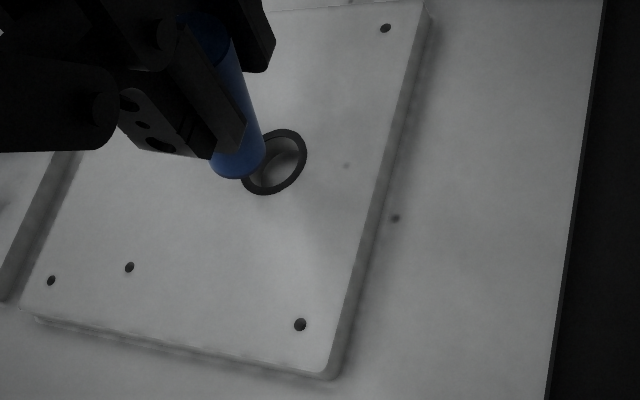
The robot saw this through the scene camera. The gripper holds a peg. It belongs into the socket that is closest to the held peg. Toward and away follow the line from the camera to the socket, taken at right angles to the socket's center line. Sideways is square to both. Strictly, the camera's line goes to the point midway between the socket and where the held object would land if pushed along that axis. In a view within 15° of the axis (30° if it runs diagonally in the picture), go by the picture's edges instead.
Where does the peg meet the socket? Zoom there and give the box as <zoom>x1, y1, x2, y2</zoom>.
<zoom>170, 100, 320, 250</zoom>
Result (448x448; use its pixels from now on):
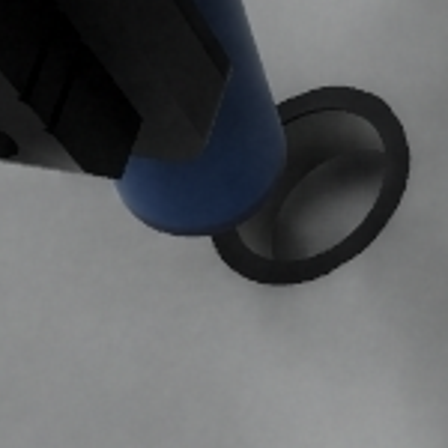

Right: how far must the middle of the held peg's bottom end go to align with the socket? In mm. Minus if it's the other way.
5.5

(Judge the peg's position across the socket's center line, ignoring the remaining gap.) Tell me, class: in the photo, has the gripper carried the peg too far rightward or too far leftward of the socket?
It has carried it too far leftward.

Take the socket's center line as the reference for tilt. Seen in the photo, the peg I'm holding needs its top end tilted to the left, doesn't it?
Yes

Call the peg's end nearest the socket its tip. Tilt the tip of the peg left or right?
Right

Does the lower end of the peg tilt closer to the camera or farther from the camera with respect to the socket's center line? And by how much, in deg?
17.4° farther
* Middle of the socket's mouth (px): (307, 183)
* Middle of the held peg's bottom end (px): (200, 159)
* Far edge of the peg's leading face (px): (150, 101)
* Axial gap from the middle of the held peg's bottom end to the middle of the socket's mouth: 12.3 mm
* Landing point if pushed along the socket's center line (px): (266, 223)
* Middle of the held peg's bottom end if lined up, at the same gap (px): (243, 117)
